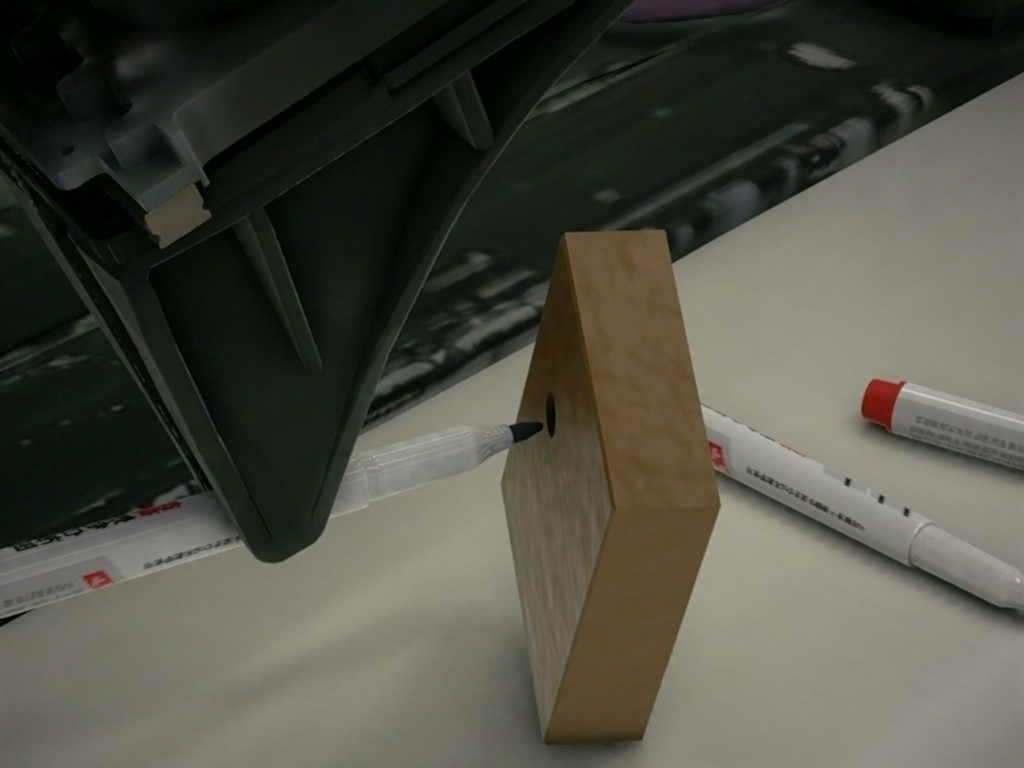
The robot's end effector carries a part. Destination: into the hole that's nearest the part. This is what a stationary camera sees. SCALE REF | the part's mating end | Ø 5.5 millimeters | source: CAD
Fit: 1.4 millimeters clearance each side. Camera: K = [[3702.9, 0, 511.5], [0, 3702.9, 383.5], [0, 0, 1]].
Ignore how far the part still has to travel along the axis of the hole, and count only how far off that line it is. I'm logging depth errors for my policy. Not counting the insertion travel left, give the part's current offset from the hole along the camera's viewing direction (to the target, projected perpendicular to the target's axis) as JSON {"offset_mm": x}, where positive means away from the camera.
{"offset_mm": -1.5}
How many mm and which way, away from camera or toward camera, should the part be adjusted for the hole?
1.5 mm away from the camera.
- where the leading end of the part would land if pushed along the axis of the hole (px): (553, 424)
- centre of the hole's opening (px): (550, 414)
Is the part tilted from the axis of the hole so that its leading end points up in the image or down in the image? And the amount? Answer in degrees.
up, 13°
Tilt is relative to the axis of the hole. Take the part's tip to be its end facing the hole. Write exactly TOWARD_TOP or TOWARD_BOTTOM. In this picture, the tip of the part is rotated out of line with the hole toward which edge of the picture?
TOWARD_TOP
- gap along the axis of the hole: 1.8 mm
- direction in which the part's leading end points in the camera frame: [0.89, -0.26, 0.38]
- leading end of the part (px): (543, 425)
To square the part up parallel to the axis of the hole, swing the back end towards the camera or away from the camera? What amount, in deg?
away, 11°
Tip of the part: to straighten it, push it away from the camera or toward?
Toward
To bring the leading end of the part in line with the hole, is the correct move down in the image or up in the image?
up
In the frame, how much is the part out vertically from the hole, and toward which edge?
1.8 mm, toward the bottom edge
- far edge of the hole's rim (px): (546, 414)
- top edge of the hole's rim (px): (549, 390)
